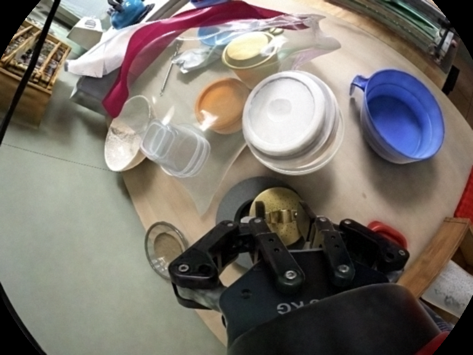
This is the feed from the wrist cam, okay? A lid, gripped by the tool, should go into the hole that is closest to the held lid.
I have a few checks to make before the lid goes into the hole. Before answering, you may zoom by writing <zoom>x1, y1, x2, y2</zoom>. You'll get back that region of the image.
<zoom>200, 110, 360, 270</zoom>
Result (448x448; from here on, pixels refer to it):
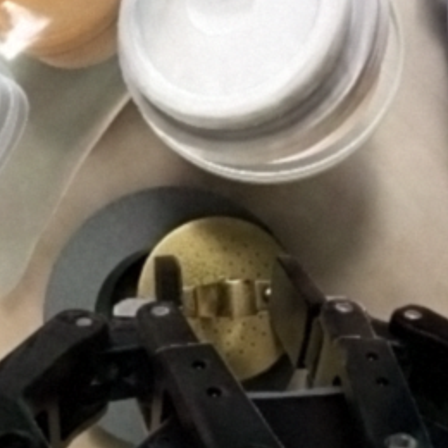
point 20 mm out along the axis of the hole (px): (150, 328)
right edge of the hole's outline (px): (242, 322)
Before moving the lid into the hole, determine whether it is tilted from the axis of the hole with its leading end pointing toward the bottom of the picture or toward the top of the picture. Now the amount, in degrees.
down, 8.2 deg
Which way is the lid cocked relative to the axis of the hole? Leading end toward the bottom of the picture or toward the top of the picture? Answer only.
down
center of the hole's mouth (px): (165, 322)
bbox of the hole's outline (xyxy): [94, 245, 240, 396]
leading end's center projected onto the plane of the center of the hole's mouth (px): (226, 297)
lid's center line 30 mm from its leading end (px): (240, 291)
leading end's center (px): (220, 300)
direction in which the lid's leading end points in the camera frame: [0.04, 0.30, 0.95]
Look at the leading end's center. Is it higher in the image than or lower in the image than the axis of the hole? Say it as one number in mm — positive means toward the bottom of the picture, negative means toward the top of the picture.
-9.6
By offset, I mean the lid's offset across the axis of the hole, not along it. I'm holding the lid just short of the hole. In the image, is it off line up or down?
up
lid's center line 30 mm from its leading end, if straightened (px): (205, 307)
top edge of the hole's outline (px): (164, 245)
